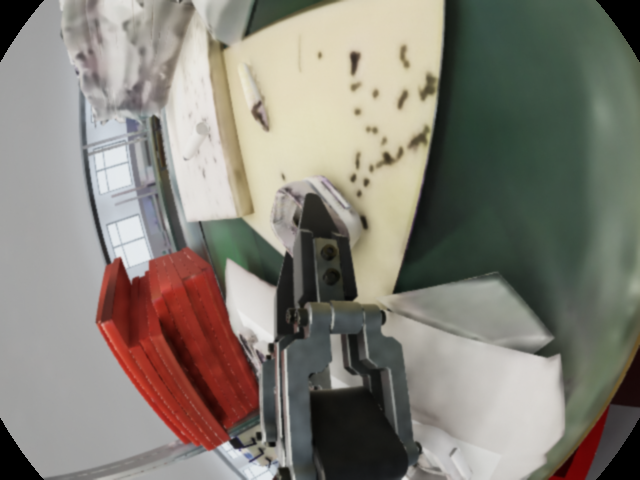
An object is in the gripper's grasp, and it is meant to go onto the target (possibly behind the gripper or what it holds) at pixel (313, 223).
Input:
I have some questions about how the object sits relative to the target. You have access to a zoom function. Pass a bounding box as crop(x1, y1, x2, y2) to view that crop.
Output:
crop(240, 130, 420, 310)
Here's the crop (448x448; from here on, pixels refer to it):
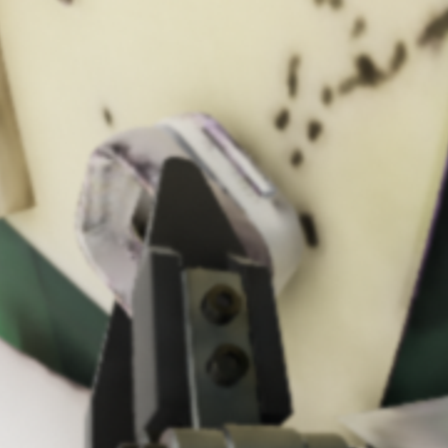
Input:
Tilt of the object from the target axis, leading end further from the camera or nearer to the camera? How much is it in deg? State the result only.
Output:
Further, 1°
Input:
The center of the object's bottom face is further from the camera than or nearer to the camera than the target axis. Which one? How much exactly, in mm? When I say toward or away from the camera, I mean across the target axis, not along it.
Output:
Nearer, 4.7 mm
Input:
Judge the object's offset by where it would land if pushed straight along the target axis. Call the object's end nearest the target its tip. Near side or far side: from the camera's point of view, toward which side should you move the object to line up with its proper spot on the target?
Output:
Far side
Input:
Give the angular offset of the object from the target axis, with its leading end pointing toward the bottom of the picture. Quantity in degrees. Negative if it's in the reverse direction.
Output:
-7
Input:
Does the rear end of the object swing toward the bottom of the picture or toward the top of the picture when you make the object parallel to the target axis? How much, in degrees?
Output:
Up, 7°
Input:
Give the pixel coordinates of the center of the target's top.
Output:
(183,231)
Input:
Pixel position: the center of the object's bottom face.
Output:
(180,240)
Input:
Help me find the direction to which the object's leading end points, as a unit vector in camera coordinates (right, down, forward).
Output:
[0.71, -0.41, 0.58]
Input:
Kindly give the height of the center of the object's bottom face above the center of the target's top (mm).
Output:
4.8 mm
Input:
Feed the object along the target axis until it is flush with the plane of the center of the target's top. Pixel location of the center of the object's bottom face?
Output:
(196,234)
